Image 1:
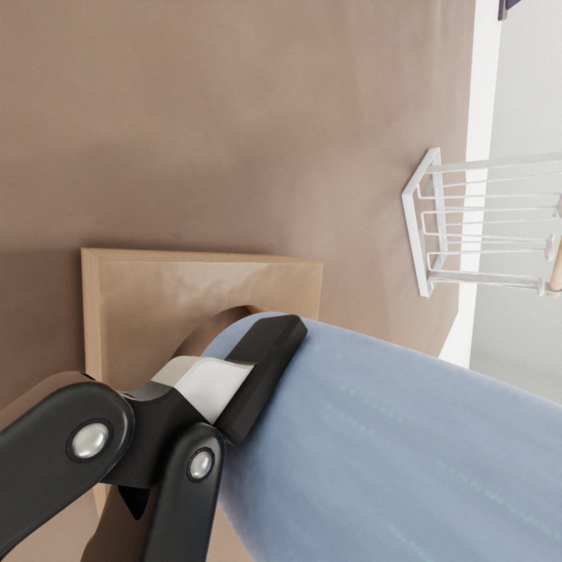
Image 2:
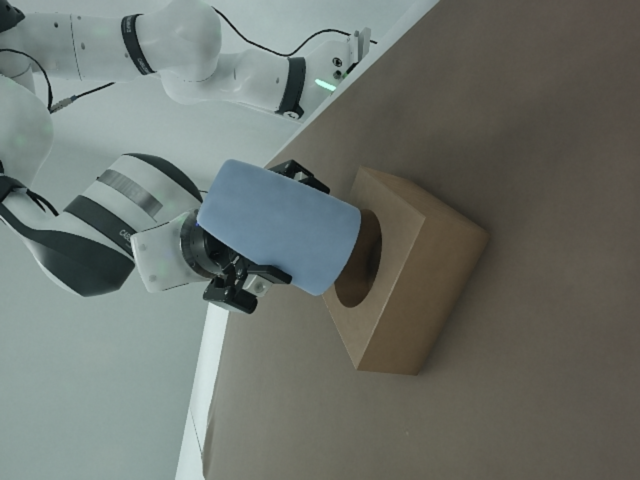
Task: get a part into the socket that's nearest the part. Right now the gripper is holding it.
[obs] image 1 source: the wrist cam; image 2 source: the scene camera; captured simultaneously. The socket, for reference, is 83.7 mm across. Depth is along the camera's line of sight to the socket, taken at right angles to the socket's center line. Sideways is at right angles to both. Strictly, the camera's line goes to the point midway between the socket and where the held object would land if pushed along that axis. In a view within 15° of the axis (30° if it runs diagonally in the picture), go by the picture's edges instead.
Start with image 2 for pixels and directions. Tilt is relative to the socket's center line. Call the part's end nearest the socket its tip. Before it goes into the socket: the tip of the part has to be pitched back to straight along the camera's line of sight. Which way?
Away from the lens
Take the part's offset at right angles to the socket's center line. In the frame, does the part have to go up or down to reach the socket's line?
It has to go down in the frame.
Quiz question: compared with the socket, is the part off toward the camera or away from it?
Toward it
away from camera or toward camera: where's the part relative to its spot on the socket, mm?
toward camera, 3.8 mm
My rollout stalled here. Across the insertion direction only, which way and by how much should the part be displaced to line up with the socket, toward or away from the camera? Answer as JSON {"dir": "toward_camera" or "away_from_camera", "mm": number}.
{"dir": "away_from_camera", "mm": 3.8}
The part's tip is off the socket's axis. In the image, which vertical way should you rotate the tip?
Up
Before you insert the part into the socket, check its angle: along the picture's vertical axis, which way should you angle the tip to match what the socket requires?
Up
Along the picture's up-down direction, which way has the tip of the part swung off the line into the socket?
Downward
